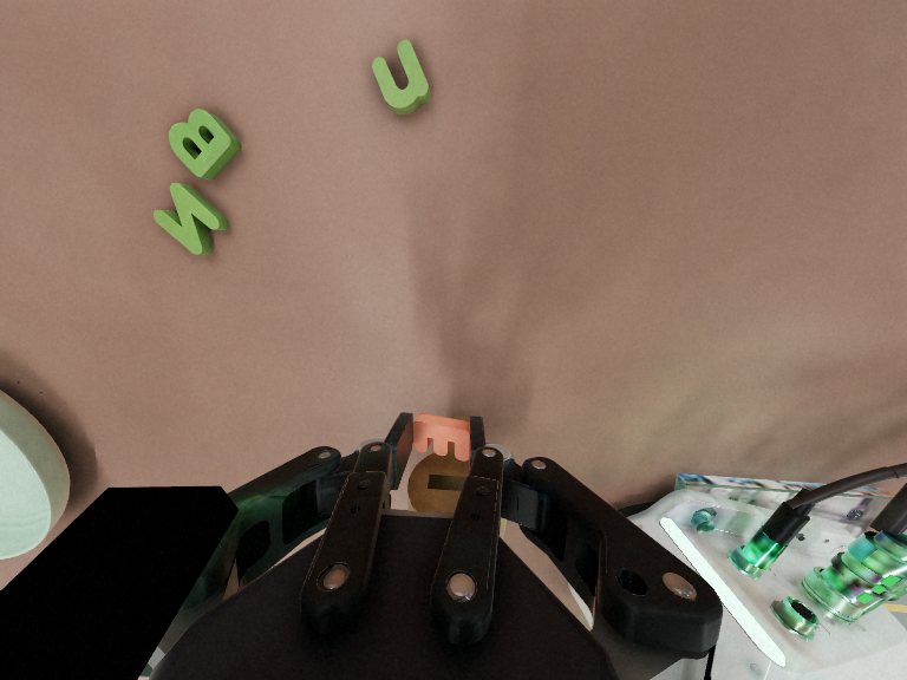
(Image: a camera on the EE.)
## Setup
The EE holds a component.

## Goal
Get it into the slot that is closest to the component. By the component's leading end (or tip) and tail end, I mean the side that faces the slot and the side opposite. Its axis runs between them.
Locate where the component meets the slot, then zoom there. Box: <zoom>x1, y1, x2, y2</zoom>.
<zoom>370, 360, 550, 540</zoom>
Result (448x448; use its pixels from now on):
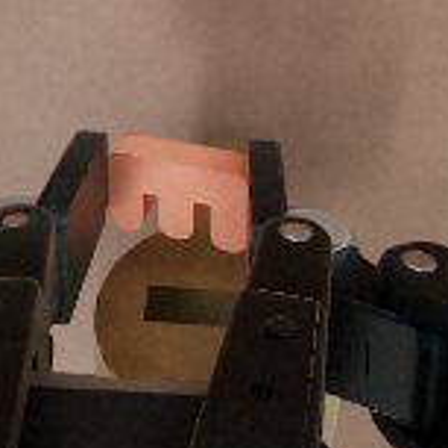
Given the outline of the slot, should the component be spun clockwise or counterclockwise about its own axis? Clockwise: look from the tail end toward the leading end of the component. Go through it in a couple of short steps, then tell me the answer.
Across its leading end, its midline runs from (118, 215) to (245, 243)
Matched to the slot, that would run from (114, 225) to (246, 233)
So it's rolled about 12° clockwise
=> Counterclockwise
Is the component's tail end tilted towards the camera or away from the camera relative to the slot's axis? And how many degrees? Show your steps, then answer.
If it were straight, the component would be seen about 49° from end-on
It's seen about 48° from end-on
Its tail end leans 49 - 48 = 1° towards the camera, so its leading end points away from the camera
=> 1° towards
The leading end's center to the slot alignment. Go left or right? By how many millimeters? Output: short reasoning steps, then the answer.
Leading end at (180, 229), slot at (221, 307)
Gap along the axis ≈ 12.6 mm
Pushed straight in, it lands at (178, 273)
Its miss has a component of 45.6 px left
Scale that way ≈ 4.41 px/mm
Offset = 45.6 / 4.41 = 10.3 mm
=> 10.3 mm right
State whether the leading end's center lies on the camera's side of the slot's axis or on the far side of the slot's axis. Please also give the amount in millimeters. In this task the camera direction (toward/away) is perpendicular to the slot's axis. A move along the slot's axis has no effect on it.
8.8 mm to the far side
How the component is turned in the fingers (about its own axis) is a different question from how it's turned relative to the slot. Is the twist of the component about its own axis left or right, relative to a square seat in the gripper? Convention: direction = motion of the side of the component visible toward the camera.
Left
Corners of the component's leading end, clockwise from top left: (124, 204), (248, 231), (241, 256), (112, 227)
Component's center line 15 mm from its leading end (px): (182, 174)
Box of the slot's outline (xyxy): [143, 285, 299, 332]
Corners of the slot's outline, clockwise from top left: (148, 285), (295, 295), (299, 332), (143, 321)
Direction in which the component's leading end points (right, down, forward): [-0.05, 0.94, 0.34]
